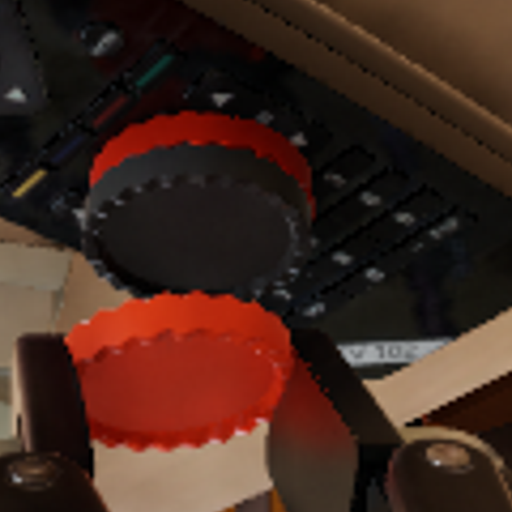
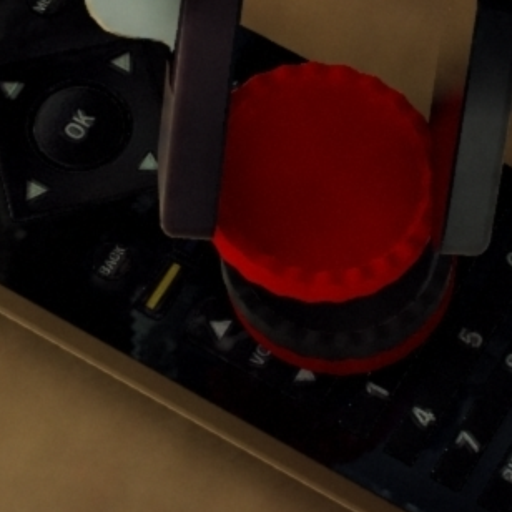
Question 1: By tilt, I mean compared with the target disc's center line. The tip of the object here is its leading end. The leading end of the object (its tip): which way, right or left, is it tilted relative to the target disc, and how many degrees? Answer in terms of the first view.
Left, 7°
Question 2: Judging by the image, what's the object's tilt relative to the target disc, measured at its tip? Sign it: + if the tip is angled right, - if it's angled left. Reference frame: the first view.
-7°
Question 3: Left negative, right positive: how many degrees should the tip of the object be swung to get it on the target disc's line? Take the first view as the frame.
7°
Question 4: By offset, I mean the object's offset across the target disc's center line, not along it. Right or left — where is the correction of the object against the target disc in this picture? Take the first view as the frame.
Right
